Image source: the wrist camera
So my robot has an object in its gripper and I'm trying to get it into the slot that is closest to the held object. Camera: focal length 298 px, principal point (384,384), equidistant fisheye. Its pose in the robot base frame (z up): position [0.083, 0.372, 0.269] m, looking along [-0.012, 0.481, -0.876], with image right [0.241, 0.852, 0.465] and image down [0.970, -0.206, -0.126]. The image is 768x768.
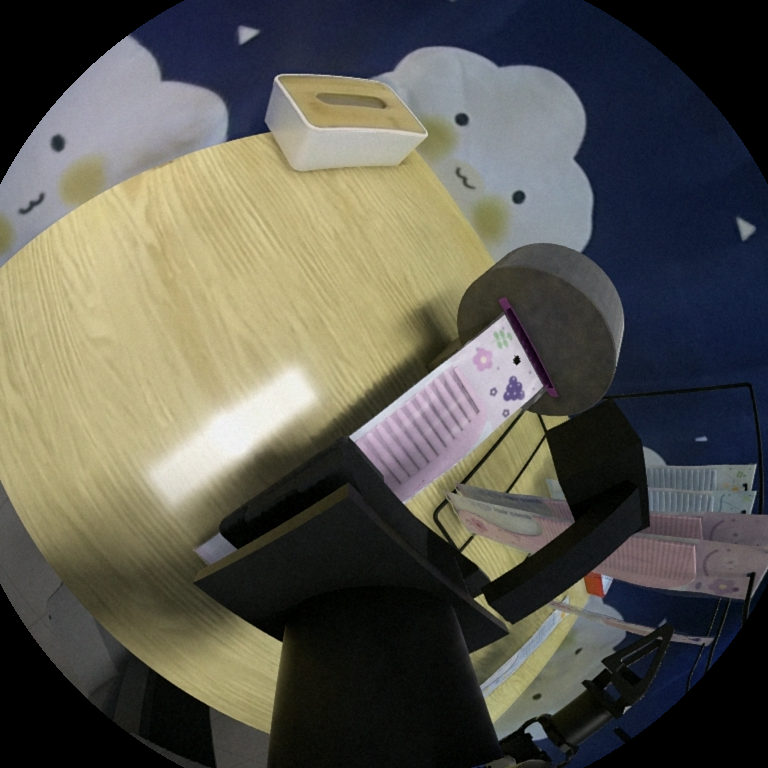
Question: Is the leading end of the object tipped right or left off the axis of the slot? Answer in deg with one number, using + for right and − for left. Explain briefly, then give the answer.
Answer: Leading end at (527,351)
50 mm back along its center line: (476,398)
If it were straight, that would be at (494,399)
The difference has a component of 16.3 px left
At about 1.66 px/mm, that's 16.3 / 1.66 = 9.8 mm
Its back end leans asin(9.8 / 50) = 11° that way, so its leading end points right
Final answer: 11

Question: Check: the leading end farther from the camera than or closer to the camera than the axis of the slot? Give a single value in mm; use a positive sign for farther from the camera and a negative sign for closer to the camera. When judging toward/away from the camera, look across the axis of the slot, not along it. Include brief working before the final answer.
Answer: Leading end at (527,351), slot at (530,350)
Gap along the axis ≈ 3.5 mm
Pushed straight in, it lands at (529,348)
Its miss has a component of 0.7 px closer to the camera
Scale that way ≈ 1.1 px/mm
Offset = 0.7 / 1.1 = 0.6 mm
Final answer: -0.6

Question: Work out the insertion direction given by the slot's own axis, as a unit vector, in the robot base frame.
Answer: [-0.44, 0.90, 0.00]

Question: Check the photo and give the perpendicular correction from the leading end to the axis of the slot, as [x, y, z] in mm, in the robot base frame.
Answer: [1.4, 0.7, 0.3]

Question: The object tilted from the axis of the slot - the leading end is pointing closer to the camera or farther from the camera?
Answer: Closer

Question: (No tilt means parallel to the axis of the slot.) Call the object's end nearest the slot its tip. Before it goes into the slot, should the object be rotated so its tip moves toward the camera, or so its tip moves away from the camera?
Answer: It should be rotated so its tip moves away from the camera.

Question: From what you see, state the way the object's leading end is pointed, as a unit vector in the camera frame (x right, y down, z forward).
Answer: [0.78, -0.61, 0.10]

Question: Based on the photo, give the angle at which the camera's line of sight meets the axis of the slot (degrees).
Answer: 41 deg

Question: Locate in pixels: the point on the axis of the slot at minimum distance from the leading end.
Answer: (528,353)

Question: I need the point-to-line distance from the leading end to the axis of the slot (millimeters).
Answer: 1.6 mm
